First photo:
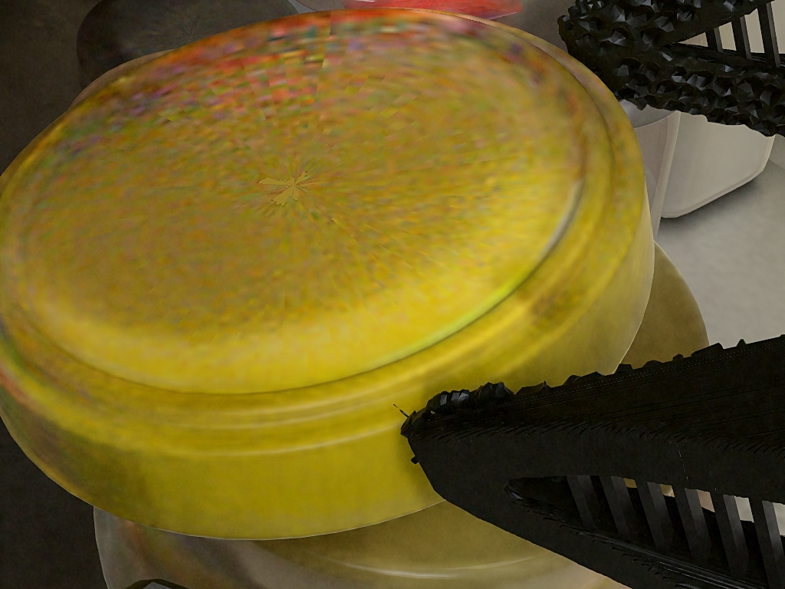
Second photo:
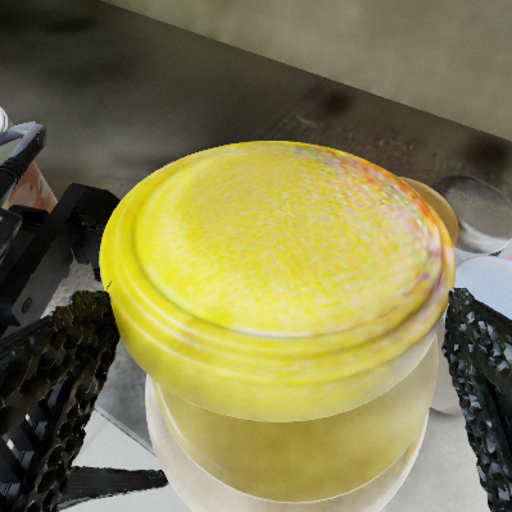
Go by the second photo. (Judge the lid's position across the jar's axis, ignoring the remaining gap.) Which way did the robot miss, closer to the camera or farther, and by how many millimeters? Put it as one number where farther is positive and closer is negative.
+16.8 mm
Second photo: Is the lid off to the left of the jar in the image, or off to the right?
It's off to the left.
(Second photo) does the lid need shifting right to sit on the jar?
yes
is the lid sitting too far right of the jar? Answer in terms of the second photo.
no
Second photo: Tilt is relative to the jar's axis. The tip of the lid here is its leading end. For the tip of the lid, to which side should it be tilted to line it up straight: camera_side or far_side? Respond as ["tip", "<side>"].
["tip", "far_side"]
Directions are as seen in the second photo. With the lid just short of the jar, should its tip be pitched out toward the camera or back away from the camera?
Back away from the camera
